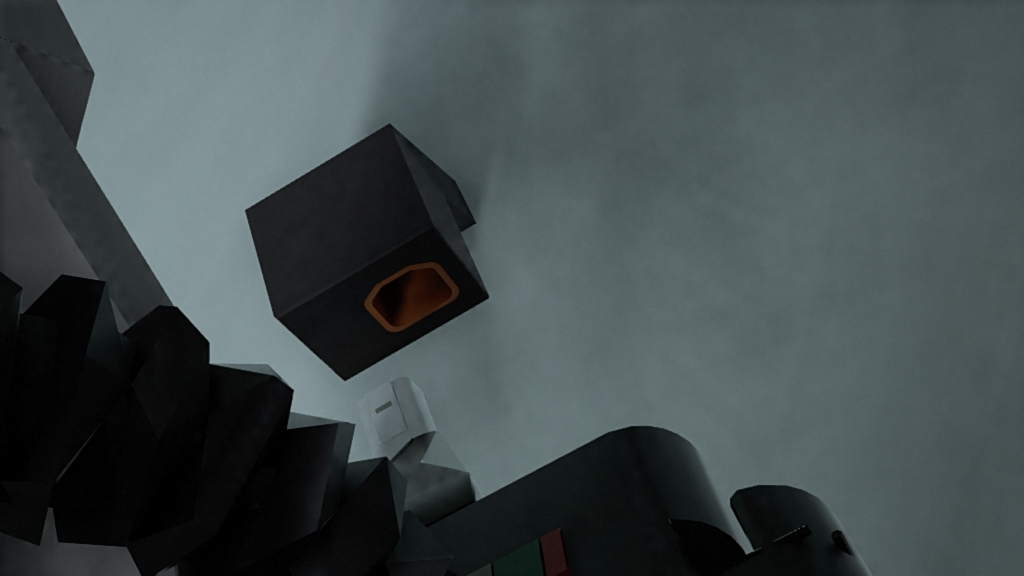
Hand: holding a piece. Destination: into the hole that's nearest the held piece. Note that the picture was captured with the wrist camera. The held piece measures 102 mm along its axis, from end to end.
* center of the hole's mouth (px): (412, 297)
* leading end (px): (389, 398)
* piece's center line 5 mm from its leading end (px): (398, 422)
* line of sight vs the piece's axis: 56 degrees
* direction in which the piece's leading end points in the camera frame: [-0.34, -0.73, 0.60]
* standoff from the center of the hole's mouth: 0.0075 m
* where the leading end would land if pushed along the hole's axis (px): (378, 364)
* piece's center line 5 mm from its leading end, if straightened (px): (397, 421)

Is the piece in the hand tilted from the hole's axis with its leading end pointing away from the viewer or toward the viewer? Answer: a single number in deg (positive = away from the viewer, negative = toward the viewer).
-3

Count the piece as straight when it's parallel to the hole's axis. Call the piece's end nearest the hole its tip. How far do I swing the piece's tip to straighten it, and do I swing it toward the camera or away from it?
3°, away from the camera

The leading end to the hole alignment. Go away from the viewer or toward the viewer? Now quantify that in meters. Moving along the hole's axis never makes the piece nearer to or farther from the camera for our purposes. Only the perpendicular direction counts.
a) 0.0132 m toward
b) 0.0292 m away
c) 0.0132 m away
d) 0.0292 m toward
a
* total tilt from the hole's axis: 3 degrees
